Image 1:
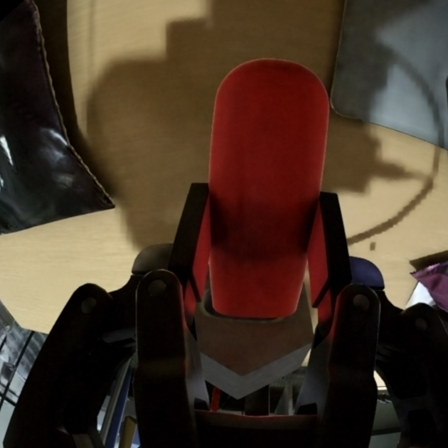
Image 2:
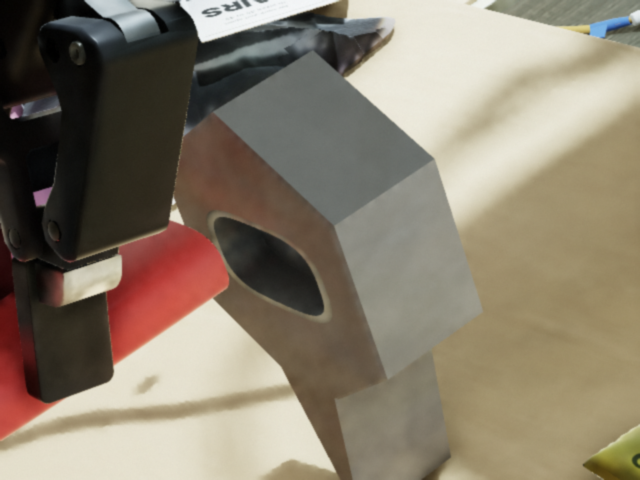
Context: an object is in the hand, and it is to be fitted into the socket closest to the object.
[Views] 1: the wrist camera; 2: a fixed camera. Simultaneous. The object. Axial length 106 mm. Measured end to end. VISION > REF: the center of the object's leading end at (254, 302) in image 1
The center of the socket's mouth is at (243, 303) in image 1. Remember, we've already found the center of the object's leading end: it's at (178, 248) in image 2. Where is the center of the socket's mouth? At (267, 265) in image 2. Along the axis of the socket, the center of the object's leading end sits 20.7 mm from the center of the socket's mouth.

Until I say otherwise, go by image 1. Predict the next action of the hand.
Swing the object's rear end 4 degrees to the right, pivoting on its leading end. Shift the object 6 mm to the left and 16 mm away from the viewer. Then guide it straight in.
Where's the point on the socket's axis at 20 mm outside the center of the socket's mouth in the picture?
(246, 279)
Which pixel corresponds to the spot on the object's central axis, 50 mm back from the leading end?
(261, 215)
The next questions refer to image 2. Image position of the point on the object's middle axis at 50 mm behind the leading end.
(31, 350)
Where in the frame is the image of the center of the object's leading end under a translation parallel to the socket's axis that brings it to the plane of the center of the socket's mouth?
(239, 209)
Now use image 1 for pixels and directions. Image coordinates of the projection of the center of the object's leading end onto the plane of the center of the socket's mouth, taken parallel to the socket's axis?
(250, 326)
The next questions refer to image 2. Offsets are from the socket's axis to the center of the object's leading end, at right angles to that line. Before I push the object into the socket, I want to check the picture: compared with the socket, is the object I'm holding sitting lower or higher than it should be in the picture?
higher
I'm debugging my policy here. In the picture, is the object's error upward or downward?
Upward
